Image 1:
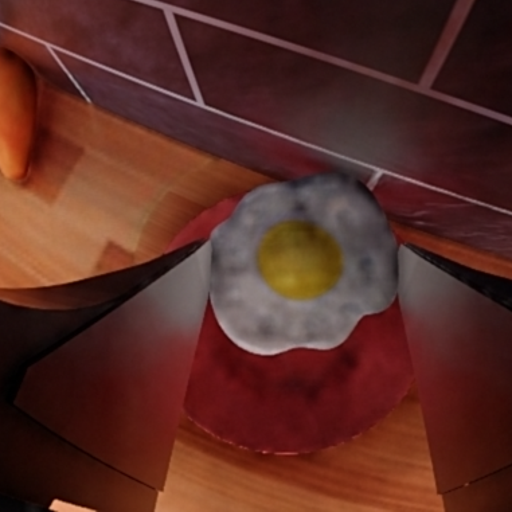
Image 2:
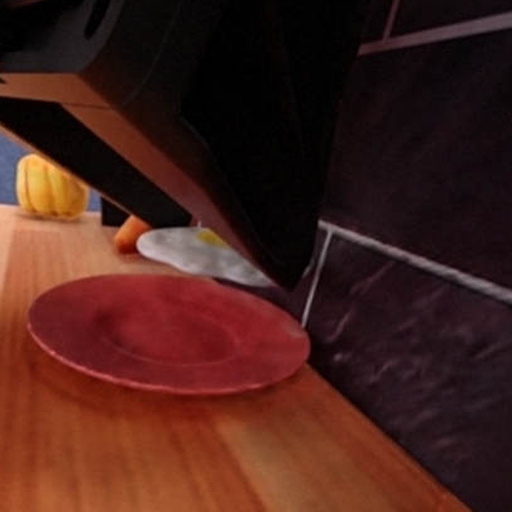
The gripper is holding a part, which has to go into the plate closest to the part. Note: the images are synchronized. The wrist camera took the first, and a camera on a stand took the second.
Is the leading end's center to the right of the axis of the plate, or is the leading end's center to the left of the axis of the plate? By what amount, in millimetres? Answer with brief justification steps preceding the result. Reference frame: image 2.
Leading end at (226, 261), plate at (174, 317)
Gap along the axis ≈ 19.4 mm
Pushed straight in, it lands at (217, 313)
Its miss has a component of 42.2 px to the right
Scale that way ≈ 2.76 px/mm
Offset = 42.2 / 2.76 = 15.3 mm
So: Right, 15.3 mm
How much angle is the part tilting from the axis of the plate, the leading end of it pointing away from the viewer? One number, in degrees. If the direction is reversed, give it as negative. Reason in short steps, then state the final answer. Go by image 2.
If it were straight, the part would be seen about 77° from end-on
It's seen about 76° from end-on
Its rear end leans 77 - 76 = 1° toward the viewer, so its leading end points away from the viewer
So: +1
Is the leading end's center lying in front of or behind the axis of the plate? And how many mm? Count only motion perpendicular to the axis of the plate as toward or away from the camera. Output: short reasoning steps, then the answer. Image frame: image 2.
Leading end at (226, 261), plate at (174, 317)
Gap along the axis ≈ 19.4 mm
Pushed straight in, it lands at (217, 313)
Its miss has a component of 10.3 px away from the viewer
Scale that way ≈ 1.02 px/mm
Offset = 10.3 / 1.02 = 10.1 mm
So: Behind, 10.1 mm
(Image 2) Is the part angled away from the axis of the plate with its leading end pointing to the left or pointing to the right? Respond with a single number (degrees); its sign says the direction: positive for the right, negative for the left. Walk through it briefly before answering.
Leading end at (226, 261)
10 mm back along its center line: (231, 230)
If it were straight, that would be at (231, 230)
The difference has a component of 0.3 px to the left
At about 2.99 px/mm, that's 0.3 / 2.99 = 0.1 mm
Its rear end leans asin(0.1 / 10) = 1° that way, so its leading end points to the right
So: +1
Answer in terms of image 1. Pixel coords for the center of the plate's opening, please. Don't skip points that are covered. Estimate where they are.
(290, 321)
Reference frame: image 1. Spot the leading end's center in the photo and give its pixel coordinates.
(301, 262)
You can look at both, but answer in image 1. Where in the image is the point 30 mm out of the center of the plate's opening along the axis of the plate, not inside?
(290, 322)
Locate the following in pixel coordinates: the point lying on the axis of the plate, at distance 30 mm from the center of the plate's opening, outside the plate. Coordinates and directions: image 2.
(183, 227)
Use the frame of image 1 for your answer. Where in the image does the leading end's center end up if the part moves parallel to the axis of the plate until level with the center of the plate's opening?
(299, 269)
